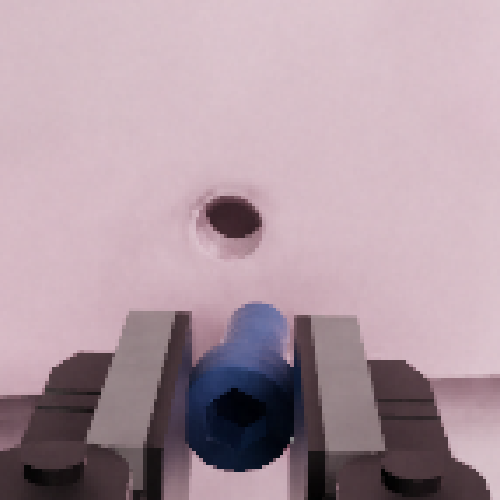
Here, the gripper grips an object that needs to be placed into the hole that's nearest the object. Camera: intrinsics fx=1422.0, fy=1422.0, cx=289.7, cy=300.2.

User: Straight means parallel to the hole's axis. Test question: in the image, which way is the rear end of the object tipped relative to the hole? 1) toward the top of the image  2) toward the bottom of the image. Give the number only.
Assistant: 2
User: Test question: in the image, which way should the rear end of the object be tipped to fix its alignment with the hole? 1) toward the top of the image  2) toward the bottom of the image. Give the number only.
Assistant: 1
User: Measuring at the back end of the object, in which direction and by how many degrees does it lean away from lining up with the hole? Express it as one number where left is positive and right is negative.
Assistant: +2°
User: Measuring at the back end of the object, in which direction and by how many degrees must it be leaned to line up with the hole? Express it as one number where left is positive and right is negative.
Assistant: -2°
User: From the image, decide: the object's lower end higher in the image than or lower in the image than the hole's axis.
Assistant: lower
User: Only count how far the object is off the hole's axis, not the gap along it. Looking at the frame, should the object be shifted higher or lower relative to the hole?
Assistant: Higher
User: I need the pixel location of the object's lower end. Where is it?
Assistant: [258, 330]
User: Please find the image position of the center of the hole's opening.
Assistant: [228, 228]
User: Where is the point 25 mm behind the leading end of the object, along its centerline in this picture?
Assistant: [238, 414]
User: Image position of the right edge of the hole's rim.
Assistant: [262, 228]
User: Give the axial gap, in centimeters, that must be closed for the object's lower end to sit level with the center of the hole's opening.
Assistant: Unclear from nearly end-on: about 0.70 to 2.60 cm. A side view would settle it.
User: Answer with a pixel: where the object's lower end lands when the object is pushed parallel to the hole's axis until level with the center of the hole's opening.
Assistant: [262, 307]
